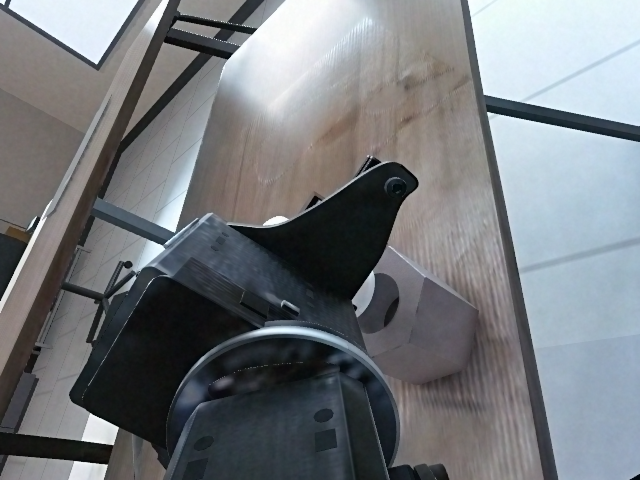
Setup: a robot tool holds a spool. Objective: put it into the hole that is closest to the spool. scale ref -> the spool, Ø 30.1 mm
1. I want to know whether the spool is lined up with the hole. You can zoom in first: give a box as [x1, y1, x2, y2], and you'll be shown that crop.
[310, 230, 430, 350]
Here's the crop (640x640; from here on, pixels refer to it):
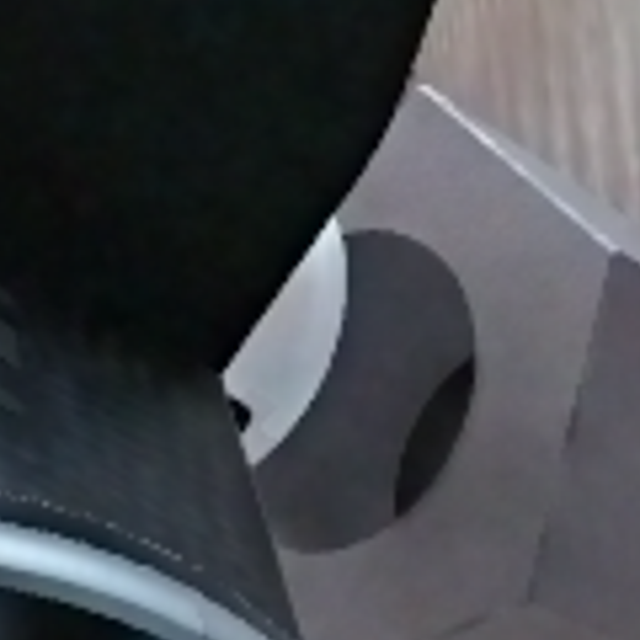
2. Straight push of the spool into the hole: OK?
No. Move the spool 2.3 mm further from the camera. Then slide it straight in.
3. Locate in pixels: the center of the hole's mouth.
(336, 387)
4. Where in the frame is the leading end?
(211, 322)
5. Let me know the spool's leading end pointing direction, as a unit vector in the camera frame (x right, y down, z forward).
[0.71, 0.39, 0.59]
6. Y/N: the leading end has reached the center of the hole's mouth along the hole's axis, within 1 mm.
no
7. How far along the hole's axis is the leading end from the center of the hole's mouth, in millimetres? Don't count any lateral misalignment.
19.9 mm
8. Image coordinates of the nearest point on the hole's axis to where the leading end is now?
(194, 315)
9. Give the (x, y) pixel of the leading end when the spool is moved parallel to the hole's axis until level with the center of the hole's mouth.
(354, 394)
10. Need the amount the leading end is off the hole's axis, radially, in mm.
2.3
